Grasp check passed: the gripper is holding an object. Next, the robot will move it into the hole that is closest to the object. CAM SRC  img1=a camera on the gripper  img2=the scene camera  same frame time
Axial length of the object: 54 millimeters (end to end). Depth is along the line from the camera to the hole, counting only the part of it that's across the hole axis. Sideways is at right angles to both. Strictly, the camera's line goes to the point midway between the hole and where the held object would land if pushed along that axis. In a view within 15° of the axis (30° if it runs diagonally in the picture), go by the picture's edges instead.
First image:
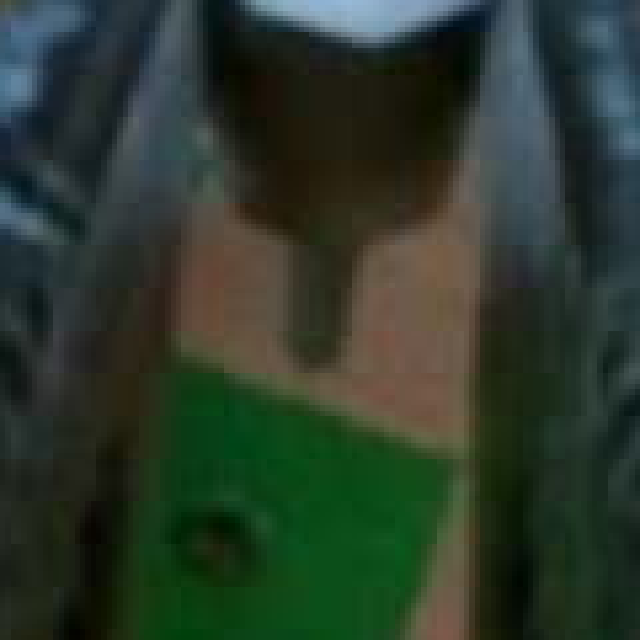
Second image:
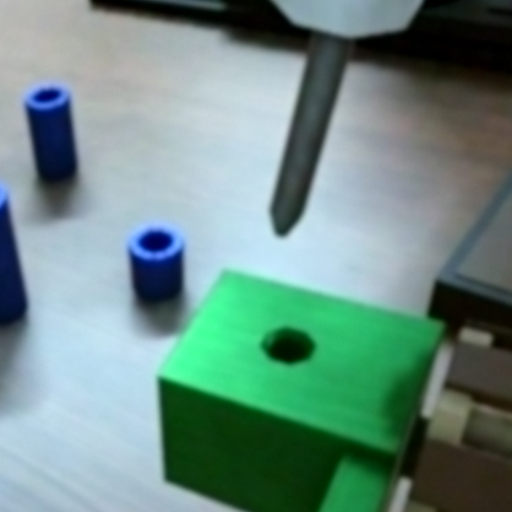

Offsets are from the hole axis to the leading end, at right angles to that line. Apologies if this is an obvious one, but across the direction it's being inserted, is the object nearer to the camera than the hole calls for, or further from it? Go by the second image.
nearer

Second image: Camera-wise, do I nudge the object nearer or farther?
farther

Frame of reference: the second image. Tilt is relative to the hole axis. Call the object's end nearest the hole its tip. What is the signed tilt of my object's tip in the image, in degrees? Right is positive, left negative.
-8°

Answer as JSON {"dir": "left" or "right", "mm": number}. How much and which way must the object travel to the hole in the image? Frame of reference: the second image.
{"dir": "right", "mm": 2.2}

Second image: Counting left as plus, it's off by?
2.2 mm

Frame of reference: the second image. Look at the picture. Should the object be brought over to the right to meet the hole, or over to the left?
right

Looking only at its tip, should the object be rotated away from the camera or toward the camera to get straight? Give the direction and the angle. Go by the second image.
Toward the camera, 2°

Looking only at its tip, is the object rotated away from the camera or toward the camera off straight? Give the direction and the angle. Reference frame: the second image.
Away from the camera, 2°
